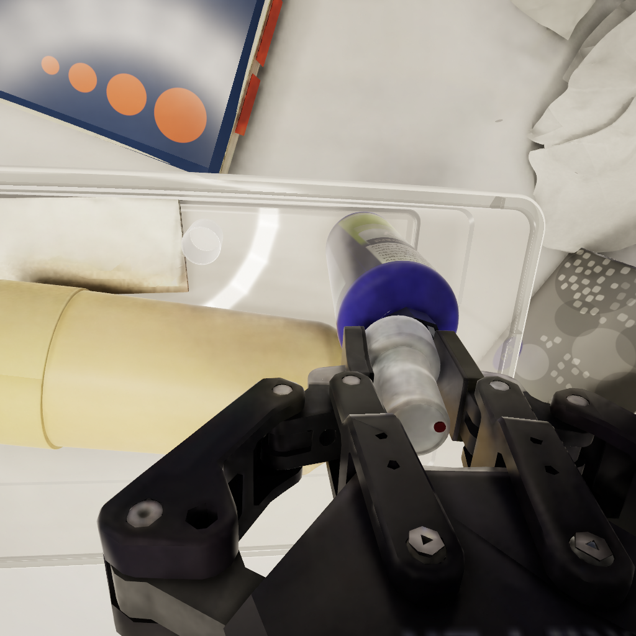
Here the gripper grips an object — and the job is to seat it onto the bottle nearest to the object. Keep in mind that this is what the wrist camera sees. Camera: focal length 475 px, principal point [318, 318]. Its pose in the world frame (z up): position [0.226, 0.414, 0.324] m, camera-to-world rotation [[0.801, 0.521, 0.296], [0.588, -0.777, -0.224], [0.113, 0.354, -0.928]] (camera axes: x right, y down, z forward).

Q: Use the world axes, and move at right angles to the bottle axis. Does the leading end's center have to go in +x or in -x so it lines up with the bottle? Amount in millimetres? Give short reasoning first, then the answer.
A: Move right ≈ 7.7 mm, along [0.81, 0.59, 0.00]
Move down in the image ≈ -0.2 mm, along [0.59, -0.81, 0.00]
x: 7.7 × 0.81 + -0.2 × 0.59 = 6.1 mm
=> 6.1 mm +x
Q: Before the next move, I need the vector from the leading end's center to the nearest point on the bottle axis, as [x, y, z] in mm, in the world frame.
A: [6.1, 4.7, 0.0]
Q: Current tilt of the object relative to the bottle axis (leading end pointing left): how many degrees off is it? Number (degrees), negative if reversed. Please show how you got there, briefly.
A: Leading end at [395, 350]
30 mm back along its center line: [410, 394]
If it were straight, that would be at [421, 391]
The difference has a component of 10.2 px left
At about 3.19 px/mm, that's 10.2 / 3.19 = 3.2 mm
Its back end leans asin(3.2 / 30) = 6° that way, so its leading end points right
=> -6
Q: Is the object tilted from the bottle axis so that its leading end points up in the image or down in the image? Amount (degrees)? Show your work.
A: Leading end at [395, 350]
30 mm back along its center line: [410, 394]
If it were straight, that would be at [421, 391]
The difference has a component of 2.7 px down in the image
At about 2.89 px/mm, that's 2.7 / 2.89 = 0.9 mm
Its back end leans asin(0.9 / 30) = 2° that way, so its leading end points up in the image
=> 2° up
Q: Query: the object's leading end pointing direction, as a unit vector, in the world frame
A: [0.07, 0.09, -0.99]
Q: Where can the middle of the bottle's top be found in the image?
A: [414, 346]
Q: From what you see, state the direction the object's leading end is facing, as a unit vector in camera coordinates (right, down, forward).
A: [-0.01, -0.39, 0.92]
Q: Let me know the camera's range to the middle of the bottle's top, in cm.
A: 18.0 cm
